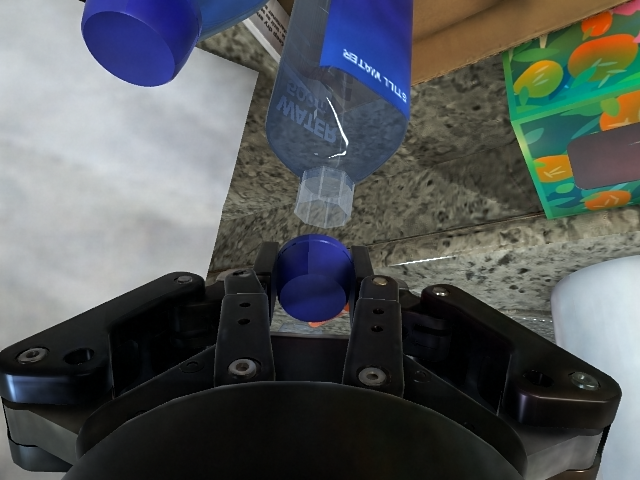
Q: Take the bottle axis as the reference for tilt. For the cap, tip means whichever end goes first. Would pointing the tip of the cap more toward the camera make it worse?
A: No
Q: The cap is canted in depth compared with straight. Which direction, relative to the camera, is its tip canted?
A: Away from the camera
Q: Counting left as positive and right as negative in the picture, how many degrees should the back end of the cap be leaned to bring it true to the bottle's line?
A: 4°
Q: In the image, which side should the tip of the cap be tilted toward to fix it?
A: Right
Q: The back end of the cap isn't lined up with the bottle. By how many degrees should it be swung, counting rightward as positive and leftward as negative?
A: -4°
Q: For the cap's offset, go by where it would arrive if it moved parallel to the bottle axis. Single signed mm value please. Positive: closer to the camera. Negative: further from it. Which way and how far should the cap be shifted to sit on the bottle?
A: -2.8
